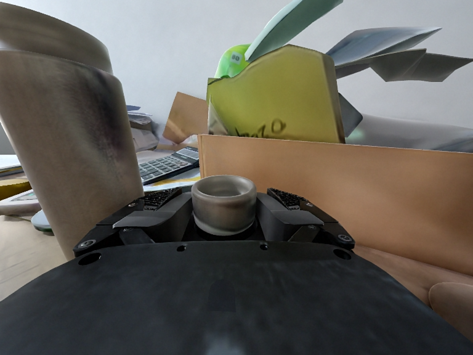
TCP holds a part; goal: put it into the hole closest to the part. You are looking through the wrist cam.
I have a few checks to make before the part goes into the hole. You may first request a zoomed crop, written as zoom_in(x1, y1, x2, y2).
zoom_in(160, 160, 280, 280)
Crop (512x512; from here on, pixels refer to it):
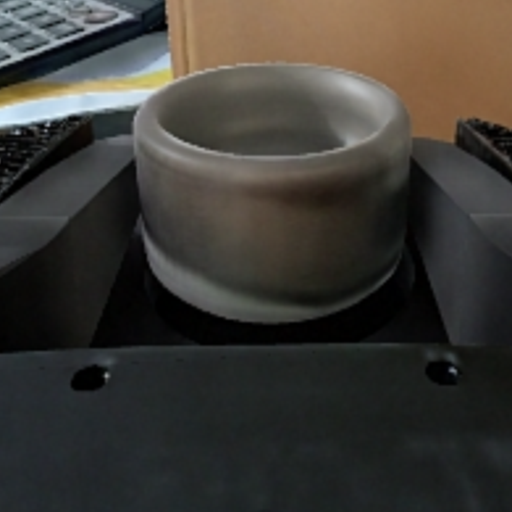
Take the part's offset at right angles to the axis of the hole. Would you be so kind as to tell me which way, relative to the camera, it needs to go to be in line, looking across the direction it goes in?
Toward the camera
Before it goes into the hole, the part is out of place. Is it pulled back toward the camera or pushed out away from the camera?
Pushed out
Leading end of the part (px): (277,240)
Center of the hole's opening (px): (281,258)
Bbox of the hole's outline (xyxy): [145, 191, 414, 358]
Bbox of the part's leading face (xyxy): [152, 180, 397, 328]
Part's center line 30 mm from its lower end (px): (276,128)
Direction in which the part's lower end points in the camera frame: [-0.02, 0.94, 0.33]
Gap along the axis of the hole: 1.5 mm
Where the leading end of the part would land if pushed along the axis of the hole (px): (277,246)
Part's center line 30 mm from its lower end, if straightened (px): (276,127)
